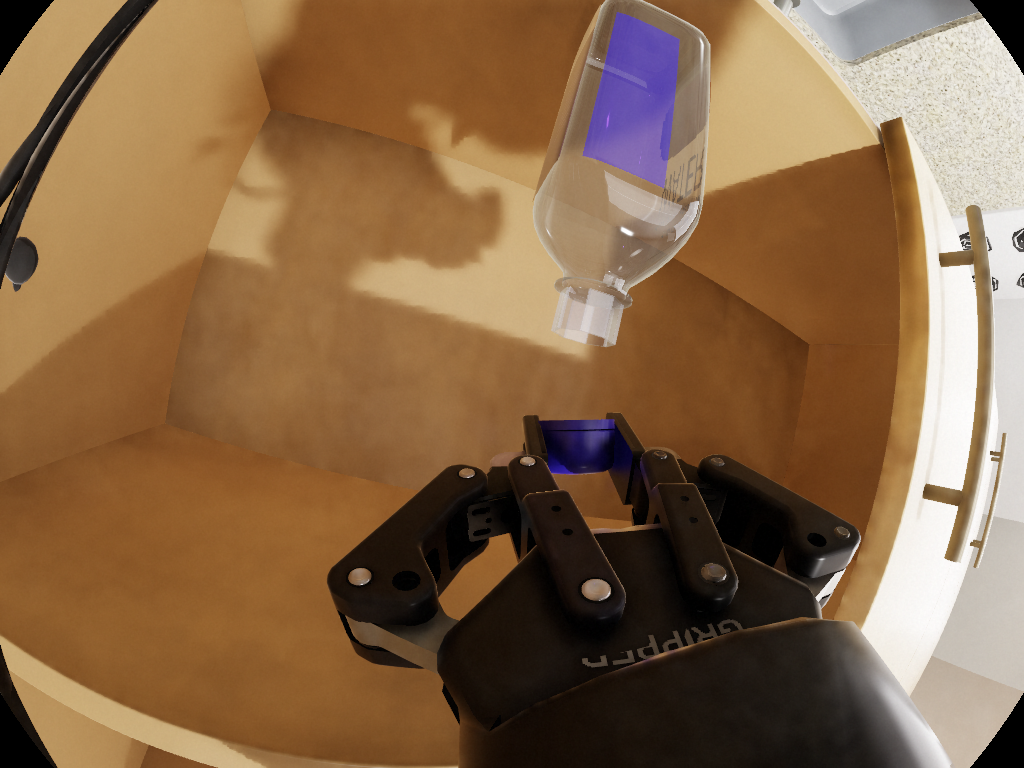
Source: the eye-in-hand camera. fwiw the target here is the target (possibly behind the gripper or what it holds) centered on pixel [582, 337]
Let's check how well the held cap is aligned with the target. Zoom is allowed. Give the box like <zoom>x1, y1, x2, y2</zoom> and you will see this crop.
<zoom>490, 280, 680, 470</zoom>
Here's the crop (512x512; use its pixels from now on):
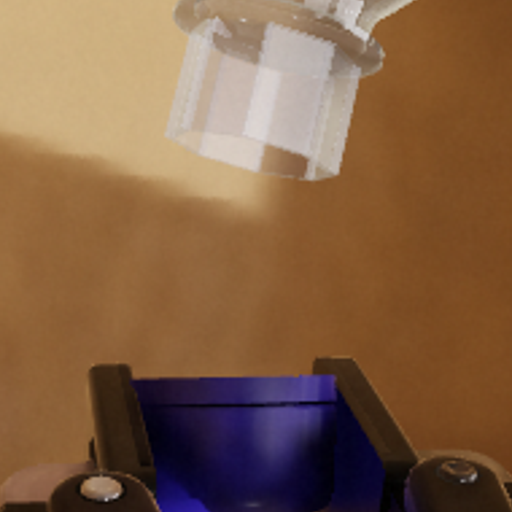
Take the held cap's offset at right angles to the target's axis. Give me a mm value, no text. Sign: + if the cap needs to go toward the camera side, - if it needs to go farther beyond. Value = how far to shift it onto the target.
5.3
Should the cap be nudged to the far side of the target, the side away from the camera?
No
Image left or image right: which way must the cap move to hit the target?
Image left
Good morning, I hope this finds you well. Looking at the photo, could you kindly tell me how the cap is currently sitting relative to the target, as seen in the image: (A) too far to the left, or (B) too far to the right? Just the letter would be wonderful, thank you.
B
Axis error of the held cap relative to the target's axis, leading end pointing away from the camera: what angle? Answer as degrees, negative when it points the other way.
0.9
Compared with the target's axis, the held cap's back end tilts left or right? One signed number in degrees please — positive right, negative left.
15.2
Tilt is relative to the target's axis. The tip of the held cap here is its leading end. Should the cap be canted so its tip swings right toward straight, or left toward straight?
Right
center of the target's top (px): (250, 155)
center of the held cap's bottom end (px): (230, 377)
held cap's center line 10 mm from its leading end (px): (231, 445)
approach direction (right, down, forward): [0.25, -0.97, 0.04]
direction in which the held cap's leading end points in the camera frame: [-0.01, -1.00, 0.09]
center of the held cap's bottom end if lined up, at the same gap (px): (196, 369)
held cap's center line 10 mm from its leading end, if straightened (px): (213, 443)
